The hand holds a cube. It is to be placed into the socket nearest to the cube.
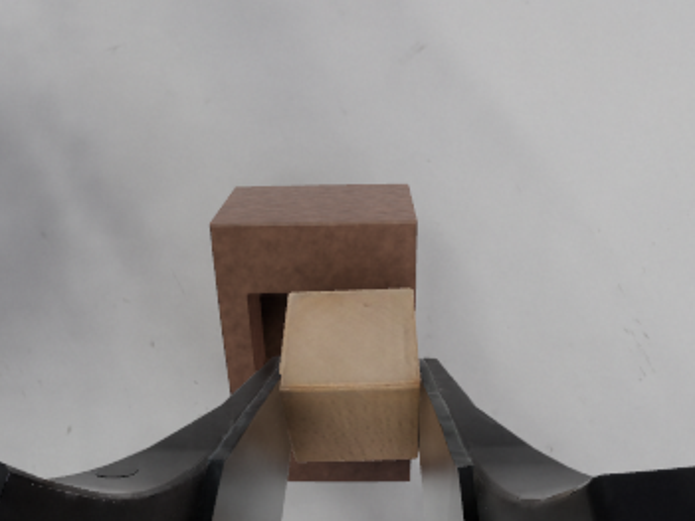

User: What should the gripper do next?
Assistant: Tilt the cube's back end 3° left and 18° towards the camera, pivoting on its leading end. Shift the cube 12.0 mm left and 11.8 mm away from the camera. Then push it straight in.
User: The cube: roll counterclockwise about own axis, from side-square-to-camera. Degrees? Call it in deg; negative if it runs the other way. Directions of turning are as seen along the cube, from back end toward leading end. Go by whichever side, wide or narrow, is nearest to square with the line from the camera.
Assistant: +4
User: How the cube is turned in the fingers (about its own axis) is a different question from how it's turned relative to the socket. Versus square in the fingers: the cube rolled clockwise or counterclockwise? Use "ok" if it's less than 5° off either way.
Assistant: ok
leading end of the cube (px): (353,331)
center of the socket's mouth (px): (307,343)
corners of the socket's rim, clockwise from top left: (246,293), (363,292), (365,390), (257,389)
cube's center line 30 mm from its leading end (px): (352,427)
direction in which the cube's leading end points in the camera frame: [0.00, -0.65, 0.76]
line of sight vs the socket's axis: 30°
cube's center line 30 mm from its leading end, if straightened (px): (351,397)
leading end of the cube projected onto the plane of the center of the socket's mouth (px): (354,311)
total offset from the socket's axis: 16.8 mm
